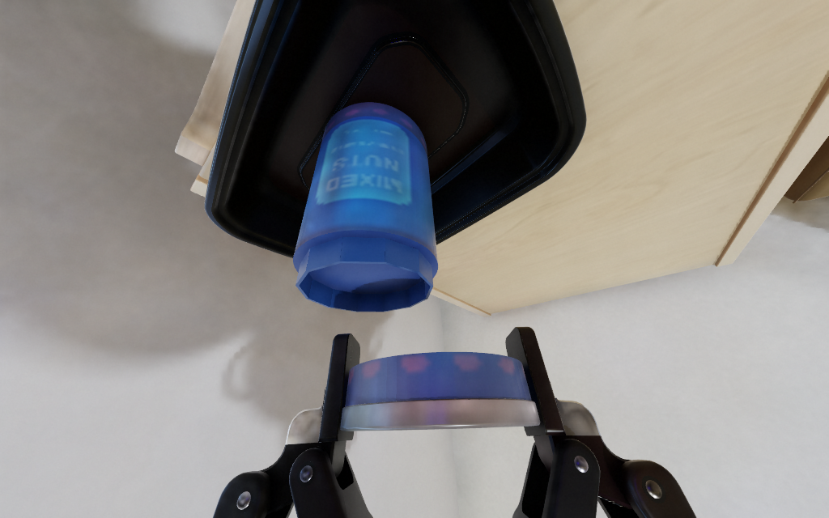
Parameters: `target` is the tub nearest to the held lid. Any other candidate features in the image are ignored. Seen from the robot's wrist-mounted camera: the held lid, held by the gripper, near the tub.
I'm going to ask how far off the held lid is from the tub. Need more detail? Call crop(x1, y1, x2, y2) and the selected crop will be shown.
crop(210, 8, 720, 518)
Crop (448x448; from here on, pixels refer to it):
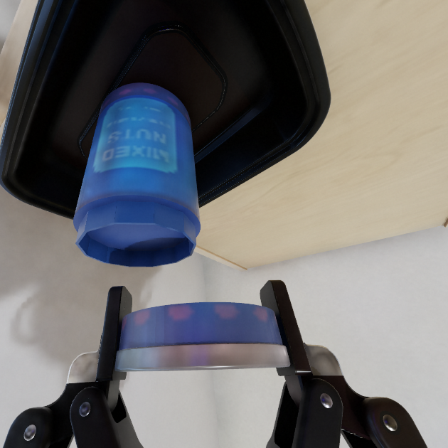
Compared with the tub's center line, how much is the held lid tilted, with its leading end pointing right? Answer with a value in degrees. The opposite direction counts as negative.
1
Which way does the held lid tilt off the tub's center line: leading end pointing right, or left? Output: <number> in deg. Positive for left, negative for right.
-1
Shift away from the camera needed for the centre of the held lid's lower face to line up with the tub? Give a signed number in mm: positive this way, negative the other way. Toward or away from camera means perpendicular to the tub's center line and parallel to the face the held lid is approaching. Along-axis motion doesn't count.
-1
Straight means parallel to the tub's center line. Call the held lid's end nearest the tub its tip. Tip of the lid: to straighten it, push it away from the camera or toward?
Toward
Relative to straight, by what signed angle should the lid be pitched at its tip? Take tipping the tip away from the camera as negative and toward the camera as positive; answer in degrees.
+5°
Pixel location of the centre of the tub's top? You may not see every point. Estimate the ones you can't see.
(138, 250)
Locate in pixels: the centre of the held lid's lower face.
(197, 320)
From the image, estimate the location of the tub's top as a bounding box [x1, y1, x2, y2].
[76, 223, 195, 267]
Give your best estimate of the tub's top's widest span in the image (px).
119
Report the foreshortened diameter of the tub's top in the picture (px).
44
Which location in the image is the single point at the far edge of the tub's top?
(144, 267)
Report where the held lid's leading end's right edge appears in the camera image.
(268, 319)
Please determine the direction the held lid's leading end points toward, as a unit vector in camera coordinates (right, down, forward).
[-0.02, -0.82, 0.57]
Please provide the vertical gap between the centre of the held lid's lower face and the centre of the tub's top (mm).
37
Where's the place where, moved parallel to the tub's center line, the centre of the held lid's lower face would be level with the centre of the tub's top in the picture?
(192, 250)
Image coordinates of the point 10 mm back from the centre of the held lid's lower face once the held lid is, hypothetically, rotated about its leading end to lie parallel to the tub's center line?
(199, 343)
